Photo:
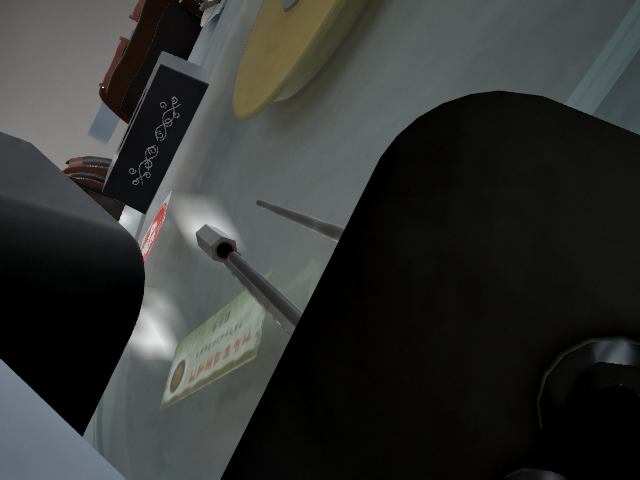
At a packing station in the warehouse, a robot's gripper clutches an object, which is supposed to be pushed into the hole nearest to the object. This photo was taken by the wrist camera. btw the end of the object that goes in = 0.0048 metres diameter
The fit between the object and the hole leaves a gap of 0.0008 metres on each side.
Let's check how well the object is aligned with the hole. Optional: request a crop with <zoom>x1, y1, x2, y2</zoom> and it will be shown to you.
<zoom>170, 220, 270, 320</zoom>
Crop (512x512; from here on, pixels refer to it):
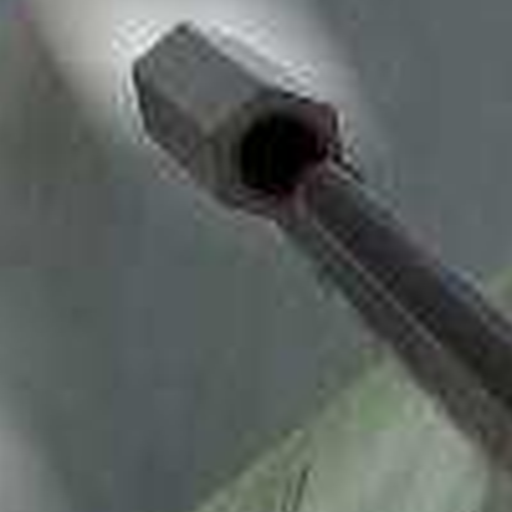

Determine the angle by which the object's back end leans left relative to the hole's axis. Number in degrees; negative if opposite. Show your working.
Leading end at (318, 185)
30 mm back along its center line: (471, 330)
If it were straight, that would be at (414, 264)
The difference has a component of 58.6 px right
At about 14.47 px/mm, that's 58.6 / 14.47 = 4.0 mm
Its back end leans asin(4.0 / 30) = 8° that way, so its leading end points left
Final answer: -8

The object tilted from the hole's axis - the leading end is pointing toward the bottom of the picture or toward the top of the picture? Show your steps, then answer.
Leading end at (318, 185)
30 mm back along its center line: (471, 330)
If it were straight, that would be at (414, 264)
The difference has a component of 73.4 px toward the bottom of the picture
At about 14.5 px/mm, that's 73.4 / 14.5 = 5.1 mm
Its back end leans asin(5.1 / 30) = 10° that way, so its leading end points toward the top of the picture
Final answer: up

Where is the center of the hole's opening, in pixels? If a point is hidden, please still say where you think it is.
(279, 156)

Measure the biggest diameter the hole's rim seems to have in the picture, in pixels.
84 px

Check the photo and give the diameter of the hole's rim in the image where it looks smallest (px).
79 px

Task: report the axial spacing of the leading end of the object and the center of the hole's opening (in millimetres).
14.8 mm

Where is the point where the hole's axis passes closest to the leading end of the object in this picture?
(319, 189)

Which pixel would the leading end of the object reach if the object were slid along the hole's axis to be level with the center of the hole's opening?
(278, 152)
